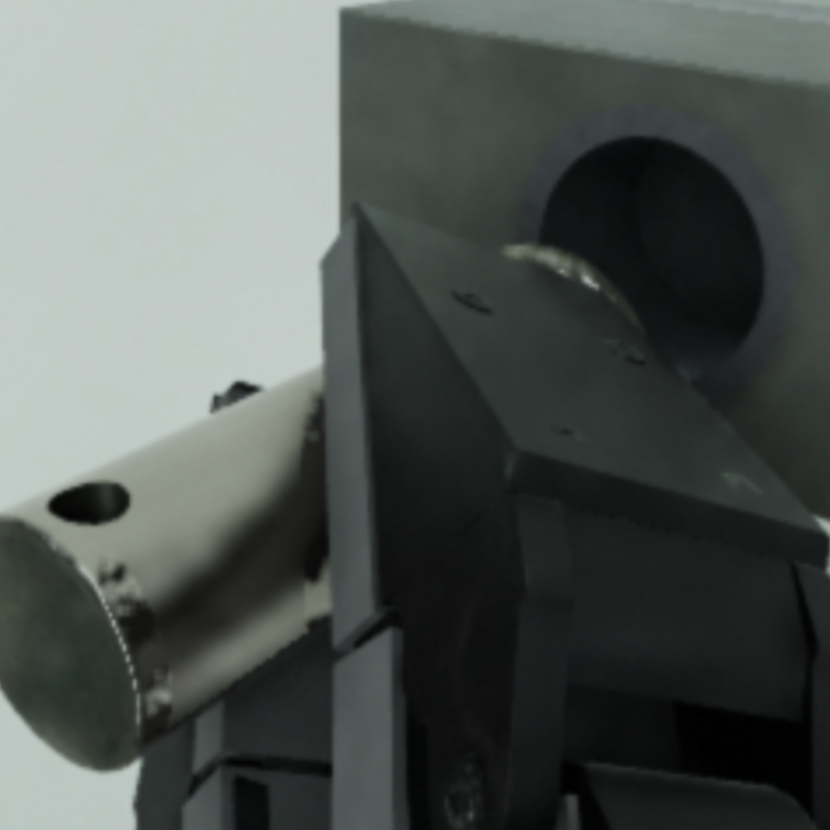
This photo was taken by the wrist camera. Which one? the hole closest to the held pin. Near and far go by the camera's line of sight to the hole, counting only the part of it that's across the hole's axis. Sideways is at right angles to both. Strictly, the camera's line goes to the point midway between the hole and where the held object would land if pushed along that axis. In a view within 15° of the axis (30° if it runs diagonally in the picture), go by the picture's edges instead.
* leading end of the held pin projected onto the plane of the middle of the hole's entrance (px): [600, 332]
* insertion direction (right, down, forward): [0.59, -0.34, 0.73]
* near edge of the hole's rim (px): [747, 206]
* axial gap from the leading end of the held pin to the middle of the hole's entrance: 0.0102 m
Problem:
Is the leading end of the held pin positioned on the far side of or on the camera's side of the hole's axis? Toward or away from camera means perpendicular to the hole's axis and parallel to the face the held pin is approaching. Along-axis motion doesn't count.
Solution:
far side
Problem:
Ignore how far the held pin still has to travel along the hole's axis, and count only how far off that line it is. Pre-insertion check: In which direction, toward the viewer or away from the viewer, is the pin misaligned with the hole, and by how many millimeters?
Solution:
Away from the viewer, 9.4 mm
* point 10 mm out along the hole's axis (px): [597, 288]
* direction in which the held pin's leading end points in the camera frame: [0.60, -0.34, 0.73]
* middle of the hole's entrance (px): [645, 263]
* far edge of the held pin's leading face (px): [472, 401]
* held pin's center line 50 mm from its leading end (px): [202, 558]
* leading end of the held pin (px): [552, 359]
